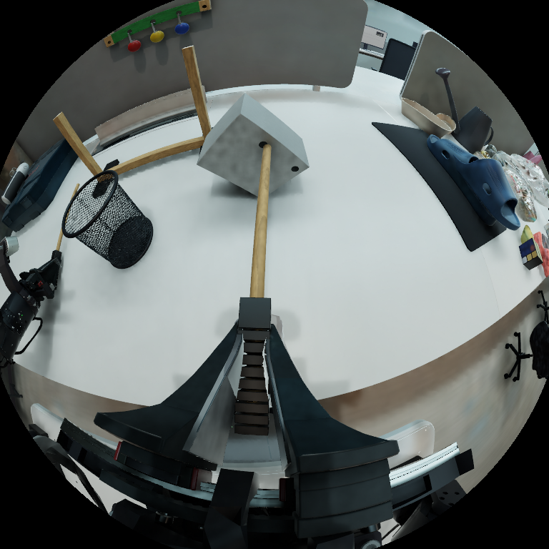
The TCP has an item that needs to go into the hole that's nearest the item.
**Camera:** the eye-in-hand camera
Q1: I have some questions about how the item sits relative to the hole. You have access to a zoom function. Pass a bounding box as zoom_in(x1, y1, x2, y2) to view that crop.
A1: zoom_in(230, 100, 330, 200)
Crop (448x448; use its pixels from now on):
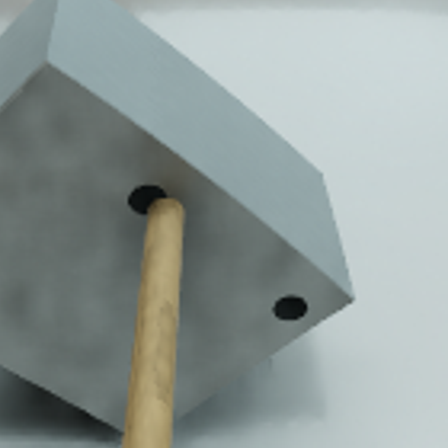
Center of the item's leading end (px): [166, 210]
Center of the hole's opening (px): [147, 200]
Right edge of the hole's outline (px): [167, 199]
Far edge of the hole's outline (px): [148, 215]
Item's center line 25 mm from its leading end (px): [161, 267]
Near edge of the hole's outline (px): [147, 184]
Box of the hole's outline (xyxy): [128, 184, 167, 215]
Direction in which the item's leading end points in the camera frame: [0.02, -0.91, 0.41]
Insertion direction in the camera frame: [-0.05, -0.94, 0.34]
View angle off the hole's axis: 33°
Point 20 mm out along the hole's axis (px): [148, 250]
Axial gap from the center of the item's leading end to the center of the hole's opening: 1 mm
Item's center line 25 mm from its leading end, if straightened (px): [169, 275]
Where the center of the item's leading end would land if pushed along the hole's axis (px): [166, 208]
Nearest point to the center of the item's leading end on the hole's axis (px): [147, 201]
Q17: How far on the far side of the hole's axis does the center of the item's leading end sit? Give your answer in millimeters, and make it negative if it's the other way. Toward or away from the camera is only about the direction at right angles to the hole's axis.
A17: 3
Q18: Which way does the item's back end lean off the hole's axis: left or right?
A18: Left
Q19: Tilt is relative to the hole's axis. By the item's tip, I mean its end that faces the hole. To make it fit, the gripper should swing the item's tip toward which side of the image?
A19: Left
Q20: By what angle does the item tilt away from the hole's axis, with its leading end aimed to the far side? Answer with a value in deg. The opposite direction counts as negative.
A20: 5
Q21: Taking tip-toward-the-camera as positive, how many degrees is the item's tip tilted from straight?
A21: -5 degrees
